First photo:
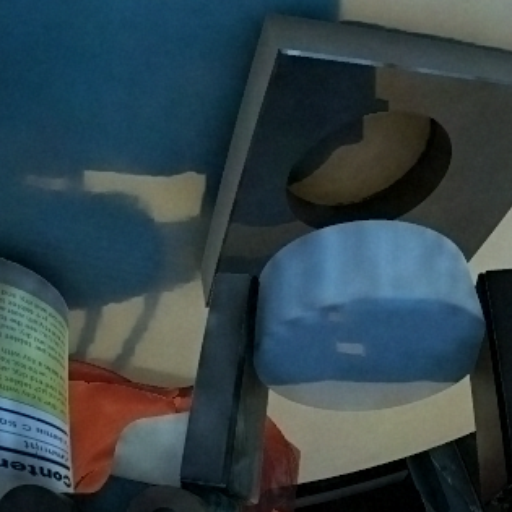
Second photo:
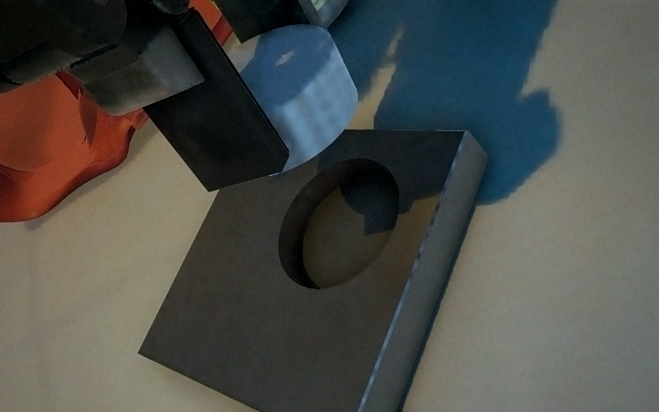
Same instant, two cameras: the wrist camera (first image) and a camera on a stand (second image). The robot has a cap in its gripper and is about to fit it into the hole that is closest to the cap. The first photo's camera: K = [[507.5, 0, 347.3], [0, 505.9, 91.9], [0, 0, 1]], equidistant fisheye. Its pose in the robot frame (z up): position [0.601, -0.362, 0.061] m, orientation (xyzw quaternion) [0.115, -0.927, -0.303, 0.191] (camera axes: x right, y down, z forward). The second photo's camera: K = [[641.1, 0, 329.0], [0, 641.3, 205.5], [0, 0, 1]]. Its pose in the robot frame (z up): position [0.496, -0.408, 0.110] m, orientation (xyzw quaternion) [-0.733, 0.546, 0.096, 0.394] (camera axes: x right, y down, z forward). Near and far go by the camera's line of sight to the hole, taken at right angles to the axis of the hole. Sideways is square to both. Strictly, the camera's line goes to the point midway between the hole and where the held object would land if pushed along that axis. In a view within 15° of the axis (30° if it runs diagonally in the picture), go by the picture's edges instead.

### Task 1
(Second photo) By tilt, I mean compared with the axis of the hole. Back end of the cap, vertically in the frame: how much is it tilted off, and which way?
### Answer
15°, up

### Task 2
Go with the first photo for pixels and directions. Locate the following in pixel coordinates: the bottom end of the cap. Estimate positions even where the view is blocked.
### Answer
(364, 294)

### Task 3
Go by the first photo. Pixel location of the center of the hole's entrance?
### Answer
(371, 178)

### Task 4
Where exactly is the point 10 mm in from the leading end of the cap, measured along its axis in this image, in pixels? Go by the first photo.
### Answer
(370, 338)

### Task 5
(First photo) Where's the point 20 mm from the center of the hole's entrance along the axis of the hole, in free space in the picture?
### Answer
(402, 246)

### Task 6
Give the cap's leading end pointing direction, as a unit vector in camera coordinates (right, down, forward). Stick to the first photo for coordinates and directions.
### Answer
[-0.08, -0.50, 0.86]

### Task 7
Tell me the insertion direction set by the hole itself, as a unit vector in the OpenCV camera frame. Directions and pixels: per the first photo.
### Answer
[-0.28, -0.61, 0.74]

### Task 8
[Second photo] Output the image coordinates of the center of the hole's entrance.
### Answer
(335, 220)

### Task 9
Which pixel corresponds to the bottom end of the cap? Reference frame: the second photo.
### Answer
(285, 122)

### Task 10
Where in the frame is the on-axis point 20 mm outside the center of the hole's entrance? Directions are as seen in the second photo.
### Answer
(291, 185)

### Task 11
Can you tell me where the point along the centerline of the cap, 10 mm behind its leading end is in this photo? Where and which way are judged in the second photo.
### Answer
(267, 91)

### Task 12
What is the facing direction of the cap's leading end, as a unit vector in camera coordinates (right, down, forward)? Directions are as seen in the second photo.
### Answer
[0.40, 0.67, 0.63]

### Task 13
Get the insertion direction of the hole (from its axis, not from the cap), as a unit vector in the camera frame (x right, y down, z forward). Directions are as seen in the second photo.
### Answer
[0.57, 0.47, 0.67]

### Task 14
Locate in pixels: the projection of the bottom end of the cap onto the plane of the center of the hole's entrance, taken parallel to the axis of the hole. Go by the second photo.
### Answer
(351, 182)

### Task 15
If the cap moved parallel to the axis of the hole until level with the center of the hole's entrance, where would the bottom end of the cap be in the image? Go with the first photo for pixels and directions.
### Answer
(322, 177)
